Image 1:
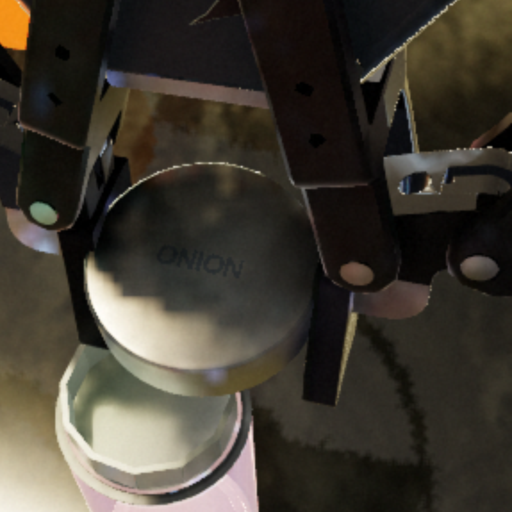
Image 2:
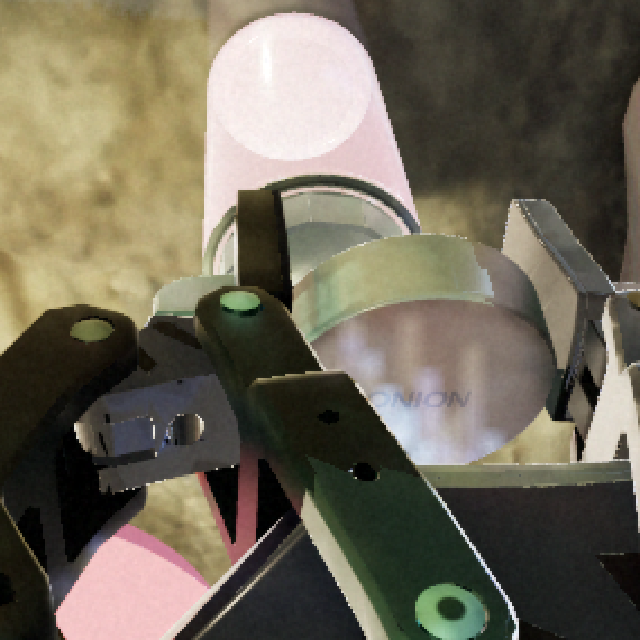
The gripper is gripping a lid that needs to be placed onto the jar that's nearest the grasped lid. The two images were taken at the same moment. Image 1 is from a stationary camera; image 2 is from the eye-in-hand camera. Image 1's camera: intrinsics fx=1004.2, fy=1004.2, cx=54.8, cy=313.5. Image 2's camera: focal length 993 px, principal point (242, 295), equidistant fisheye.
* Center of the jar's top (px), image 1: (146, 390)
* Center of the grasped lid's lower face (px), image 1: (205, 291)
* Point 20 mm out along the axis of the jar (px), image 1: (134, 344)
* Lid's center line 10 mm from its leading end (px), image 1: (200, 268)
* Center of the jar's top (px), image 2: (320, 304)
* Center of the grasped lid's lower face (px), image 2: (406, 335)
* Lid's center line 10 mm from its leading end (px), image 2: (414, 383)
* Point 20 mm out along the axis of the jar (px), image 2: (329, 380)
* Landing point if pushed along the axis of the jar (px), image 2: (386, 248)
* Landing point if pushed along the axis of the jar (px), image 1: (212, 349)
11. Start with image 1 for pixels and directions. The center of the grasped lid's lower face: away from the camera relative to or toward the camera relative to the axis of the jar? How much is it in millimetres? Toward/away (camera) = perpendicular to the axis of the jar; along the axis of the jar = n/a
Away, 7 mm
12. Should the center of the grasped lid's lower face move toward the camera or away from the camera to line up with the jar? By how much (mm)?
Toward, 7 mm
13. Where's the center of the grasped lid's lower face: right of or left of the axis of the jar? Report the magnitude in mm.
Right, 15 mm
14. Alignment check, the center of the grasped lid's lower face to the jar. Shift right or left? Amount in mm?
Left, 15 mm
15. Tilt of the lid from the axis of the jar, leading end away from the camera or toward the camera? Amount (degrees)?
Away, 6°
